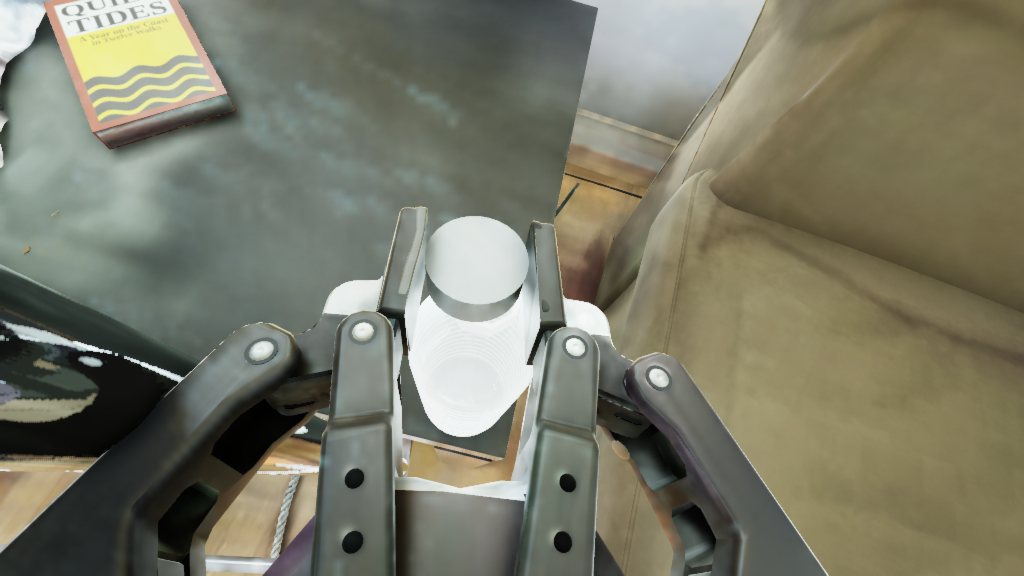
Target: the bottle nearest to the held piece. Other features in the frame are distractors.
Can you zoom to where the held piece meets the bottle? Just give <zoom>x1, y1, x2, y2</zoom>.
<zoom>390, 190, 580, 380</zoom>
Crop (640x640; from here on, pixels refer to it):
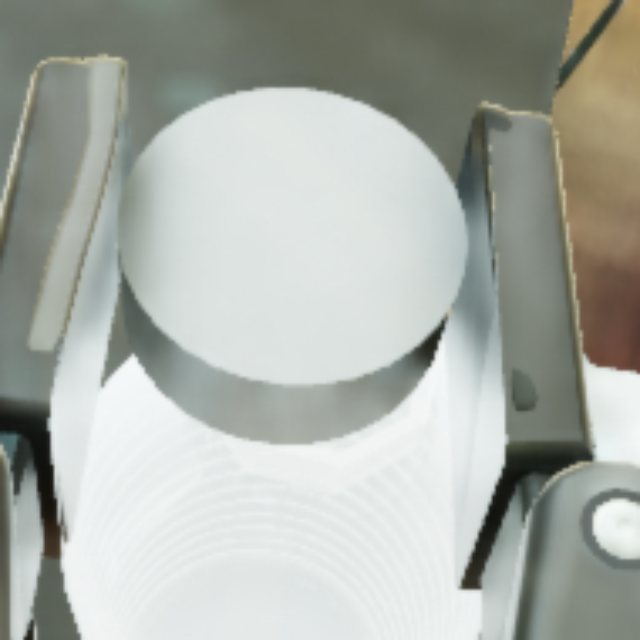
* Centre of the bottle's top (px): (324, 347)
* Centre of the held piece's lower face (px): (285, 297)
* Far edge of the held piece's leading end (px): (310, 167)
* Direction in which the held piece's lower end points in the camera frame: [-0.14, 0.47, 0.87]
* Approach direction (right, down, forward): [-0.14, 0.41, 0.90]
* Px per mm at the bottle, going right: 10.2
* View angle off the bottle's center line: 24°
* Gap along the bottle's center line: 9.4 mm
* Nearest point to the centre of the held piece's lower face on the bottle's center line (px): (333, 307)
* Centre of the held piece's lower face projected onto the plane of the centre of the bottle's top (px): (280, 338)
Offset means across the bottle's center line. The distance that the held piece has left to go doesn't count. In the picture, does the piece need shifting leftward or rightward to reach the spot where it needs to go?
It needs shifting rightward.
